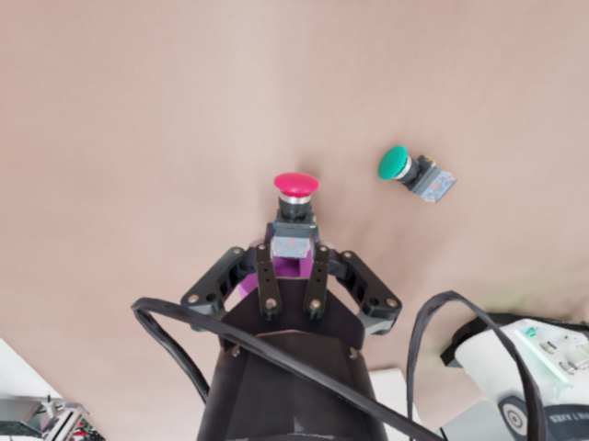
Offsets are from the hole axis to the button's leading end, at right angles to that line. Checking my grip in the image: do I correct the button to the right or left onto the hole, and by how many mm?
Left, 4.7 mm
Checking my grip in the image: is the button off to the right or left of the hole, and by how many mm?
Right, 4.7 mm
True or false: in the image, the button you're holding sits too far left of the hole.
False
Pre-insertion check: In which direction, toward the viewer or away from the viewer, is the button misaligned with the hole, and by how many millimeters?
Toward the viewer, 9.6 mm
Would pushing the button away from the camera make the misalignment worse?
No
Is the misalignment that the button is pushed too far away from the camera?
No
